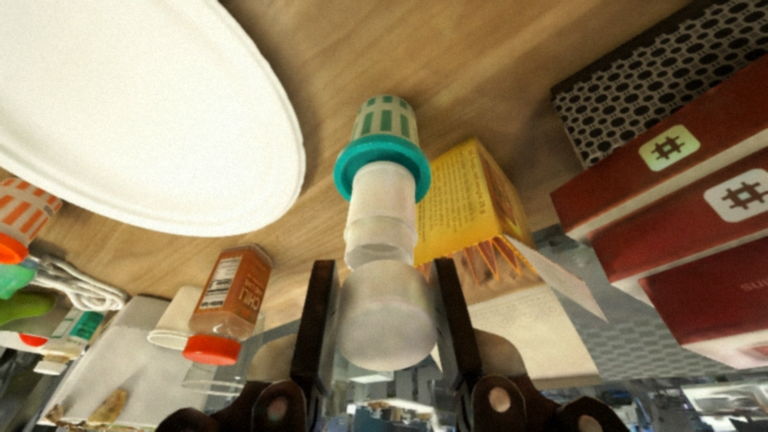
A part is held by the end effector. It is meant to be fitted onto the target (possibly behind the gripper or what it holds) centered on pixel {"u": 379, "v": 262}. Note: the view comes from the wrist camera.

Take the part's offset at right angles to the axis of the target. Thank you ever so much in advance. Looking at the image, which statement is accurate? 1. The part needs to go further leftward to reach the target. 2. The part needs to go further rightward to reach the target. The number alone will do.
1

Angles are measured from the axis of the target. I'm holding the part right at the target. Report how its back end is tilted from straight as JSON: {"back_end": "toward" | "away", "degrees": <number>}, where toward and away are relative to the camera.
{"back_end": "toward", "degrees": 21}

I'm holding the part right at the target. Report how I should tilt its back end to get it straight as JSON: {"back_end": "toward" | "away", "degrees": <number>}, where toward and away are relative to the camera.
{"back_end": "away", "degrees": 21}

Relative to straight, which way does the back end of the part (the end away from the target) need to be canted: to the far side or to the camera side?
Far side

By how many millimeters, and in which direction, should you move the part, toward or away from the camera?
7 mm away from the camera

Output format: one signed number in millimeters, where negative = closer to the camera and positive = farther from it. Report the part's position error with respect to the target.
-7

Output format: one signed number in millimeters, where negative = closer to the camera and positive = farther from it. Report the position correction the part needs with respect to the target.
7

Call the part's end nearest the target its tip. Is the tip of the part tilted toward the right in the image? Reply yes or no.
no
